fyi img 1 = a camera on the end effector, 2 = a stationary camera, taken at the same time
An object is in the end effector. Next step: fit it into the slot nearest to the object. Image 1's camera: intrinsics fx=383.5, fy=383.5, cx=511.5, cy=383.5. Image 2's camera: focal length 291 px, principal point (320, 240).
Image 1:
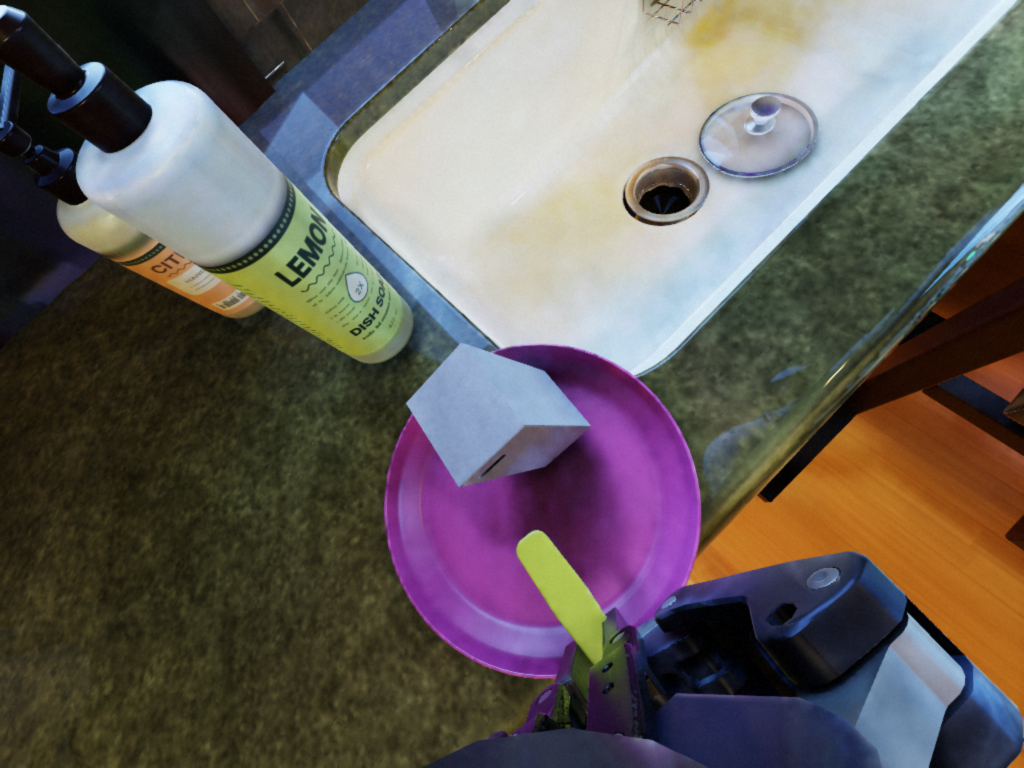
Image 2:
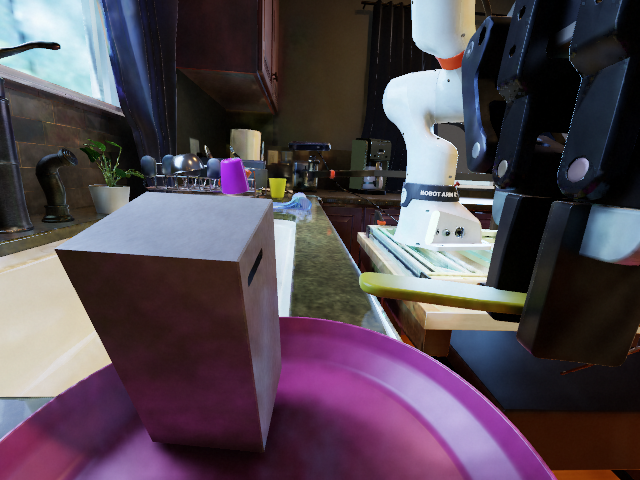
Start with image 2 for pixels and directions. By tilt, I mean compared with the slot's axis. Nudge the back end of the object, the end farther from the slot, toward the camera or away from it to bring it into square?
Toward the camera

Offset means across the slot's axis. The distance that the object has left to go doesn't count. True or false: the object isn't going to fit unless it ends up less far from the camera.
False

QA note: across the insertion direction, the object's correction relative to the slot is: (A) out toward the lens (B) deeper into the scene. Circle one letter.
B

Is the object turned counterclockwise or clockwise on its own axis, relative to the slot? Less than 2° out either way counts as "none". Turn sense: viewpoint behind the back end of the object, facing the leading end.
clockwise

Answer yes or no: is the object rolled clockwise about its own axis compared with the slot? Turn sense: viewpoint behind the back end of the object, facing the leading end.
yes
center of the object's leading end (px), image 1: (525, 536)
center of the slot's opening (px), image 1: (492, 466)
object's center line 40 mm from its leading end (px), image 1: (590, 628)
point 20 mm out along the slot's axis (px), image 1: (518, 505)
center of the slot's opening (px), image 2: (255, 266)
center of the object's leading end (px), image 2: (359, 281)
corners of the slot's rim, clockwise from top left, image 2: (262, 246), (262, 256), (248, 288), (247, 278)
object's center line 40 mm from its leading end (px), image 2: (502, 300)
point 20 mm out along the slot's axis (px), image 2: (321, 270)
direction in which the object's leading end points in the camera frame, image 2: [-0.99, -0.13, 0.02]
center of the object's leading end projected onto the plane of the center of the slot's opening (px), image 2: (250, 273)
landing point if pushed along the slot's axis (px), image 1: (483, 473)
